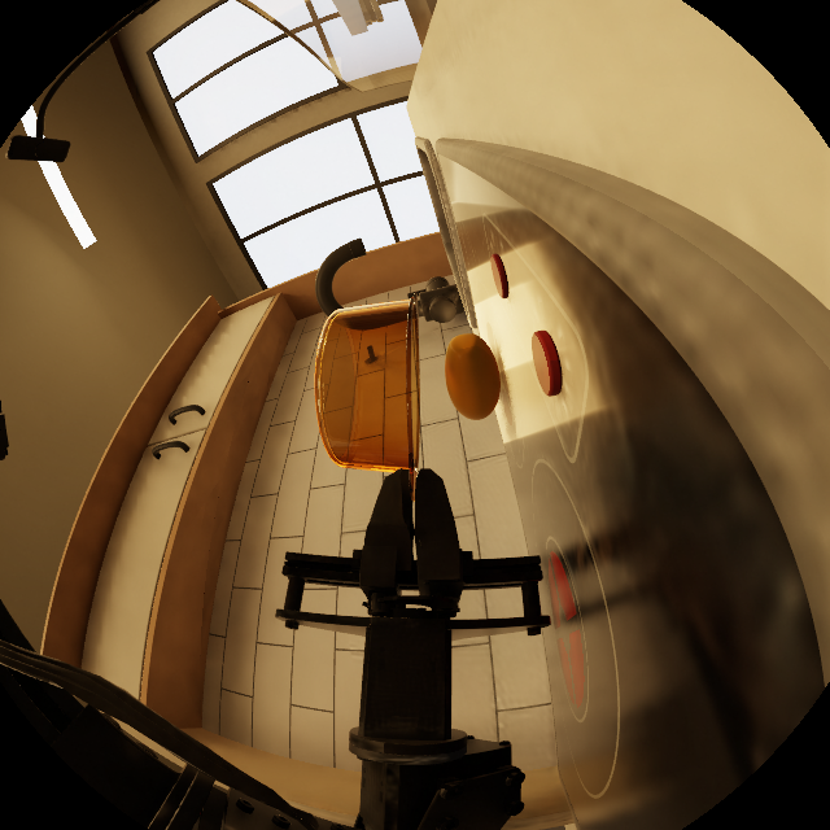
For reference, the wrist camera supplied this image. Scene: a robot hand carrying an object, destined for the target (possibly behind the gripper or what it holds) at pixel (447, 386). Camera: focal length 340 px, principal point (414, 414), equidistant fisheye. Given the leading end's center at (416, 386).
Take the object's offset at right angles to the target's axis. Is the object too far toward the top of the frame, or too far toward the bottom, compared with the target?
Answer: Too far toward the top

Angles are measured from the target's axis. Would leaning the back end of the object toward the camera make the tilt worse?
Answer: Yes

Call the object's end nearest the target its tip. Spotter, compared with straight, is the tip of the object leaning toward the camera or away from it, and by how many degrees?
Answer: Away from the camera, 6.0°

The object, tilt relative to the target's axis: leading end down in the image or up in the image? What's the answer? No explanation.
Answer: Down

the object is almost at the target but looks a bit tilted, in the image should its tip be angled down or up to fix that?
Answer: its tip should be angled up.
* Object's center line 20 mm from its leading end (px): (375, 387)
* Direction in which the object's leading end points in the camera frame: [1.00, -0.01, -0.05]
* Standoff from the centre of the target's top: 14.2 mm
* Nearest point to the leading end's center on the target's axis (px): (418, 393)
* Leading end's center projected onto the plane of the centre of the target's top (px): (445, 380)
